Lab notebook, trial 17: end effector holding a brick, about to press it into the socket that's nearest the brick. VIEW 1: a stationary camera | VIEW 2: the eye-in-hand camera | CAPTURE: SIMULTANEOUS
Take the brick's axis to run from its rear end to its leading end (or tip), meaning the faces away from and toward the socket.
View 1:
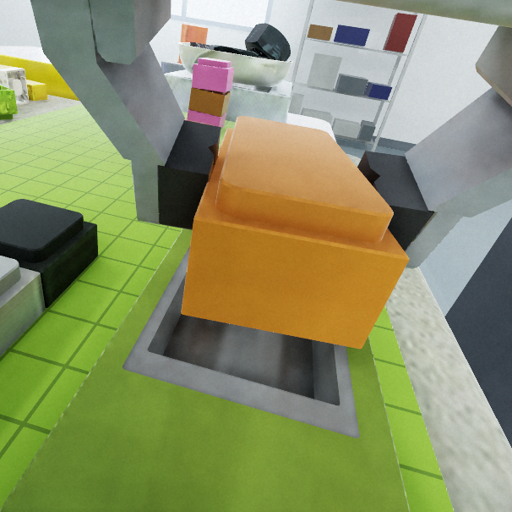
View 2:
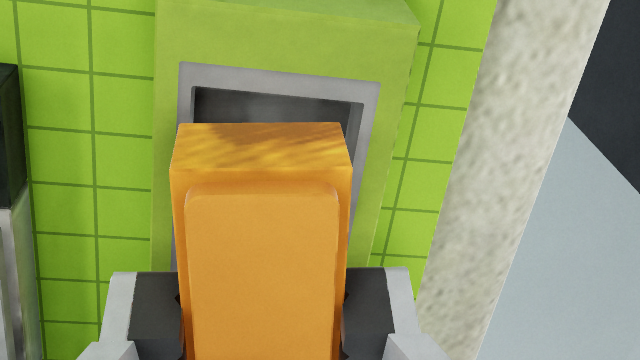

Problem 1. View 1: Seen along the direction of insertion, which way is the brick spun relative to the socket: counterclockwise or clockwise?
It's spun counterclockwise.
